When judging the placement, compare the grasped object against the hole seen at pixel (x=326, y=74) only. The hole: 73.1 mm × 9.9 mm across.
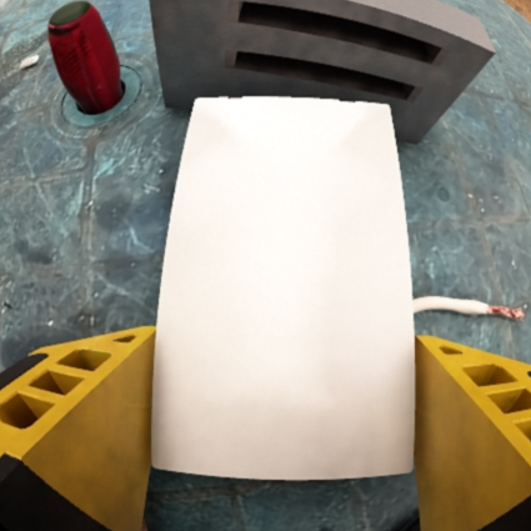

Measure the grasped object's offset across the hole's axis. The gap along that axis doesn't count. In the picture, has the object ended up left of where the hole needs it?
Yes
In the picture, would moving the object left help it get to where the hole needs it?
No
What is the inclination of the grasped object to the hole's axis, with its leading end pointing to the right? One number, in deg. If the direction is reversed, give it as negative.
-1.3
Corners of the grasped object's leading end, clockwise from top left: [195, 97], [388, 102], [384, 115], [199, 111]
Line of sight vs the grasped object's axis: 45.8 deg
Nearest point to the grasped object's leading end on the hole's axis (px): [327, 102]
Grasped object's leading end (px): [291, 103]
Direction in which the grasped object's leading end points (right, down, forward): [0.02, -0.95, 0.31]
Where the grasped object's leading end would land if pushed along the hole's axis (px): [293, 74]
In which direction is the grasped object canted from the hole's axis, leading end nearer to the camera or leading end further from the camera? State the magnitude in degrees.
Further, 1.3 deg
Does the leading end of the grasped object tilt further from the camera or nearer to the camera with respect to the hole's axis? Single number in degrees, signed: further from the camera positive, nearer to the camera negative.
1.3
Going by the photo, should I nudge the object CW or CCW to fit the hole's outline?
Nudge it 9.7° CW.
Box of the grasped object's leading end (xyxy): [195, 97, 388, 115]
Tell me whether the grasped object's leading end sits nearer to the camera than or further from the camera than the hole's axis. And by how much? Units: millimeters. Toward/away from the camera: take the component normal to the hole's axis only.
Further, 1 mm
